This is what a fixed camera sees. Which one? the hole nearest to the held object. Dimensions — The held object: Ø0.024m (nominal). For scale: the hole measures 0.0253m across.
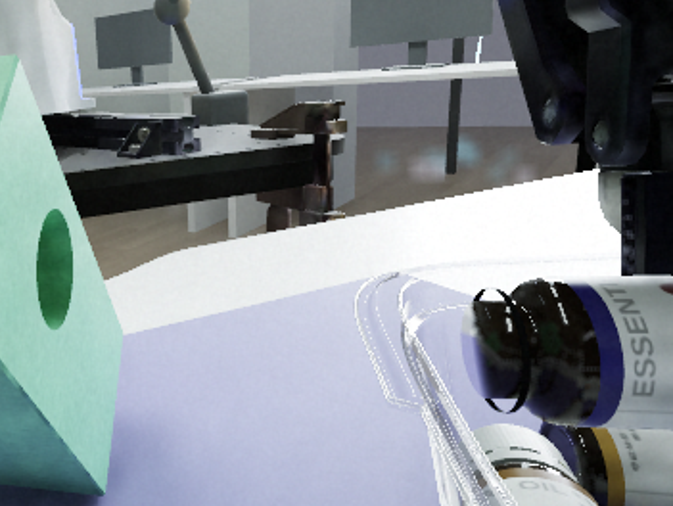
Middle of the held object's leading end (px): (479,349)
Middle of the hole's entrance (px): (56,269)
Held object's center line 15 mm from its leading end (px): (583,350)
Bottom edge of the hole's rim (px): (55,330)
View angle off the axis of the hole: 72°
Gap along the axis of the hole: 75.3 mm
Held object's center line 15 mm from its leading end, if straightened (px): (587,353)
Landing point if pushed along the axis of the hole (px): (54,333)
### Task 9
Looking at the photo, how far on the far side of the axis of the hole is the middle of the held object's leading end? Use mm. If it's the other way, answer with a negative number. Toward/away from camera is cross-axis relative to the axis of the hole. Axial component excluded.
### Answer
-0.7
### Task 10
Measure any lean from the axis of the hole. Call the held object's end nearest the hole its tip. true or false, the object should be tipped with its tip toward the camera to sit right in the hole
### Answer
false
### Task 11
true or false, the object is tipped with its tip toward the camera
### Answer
true
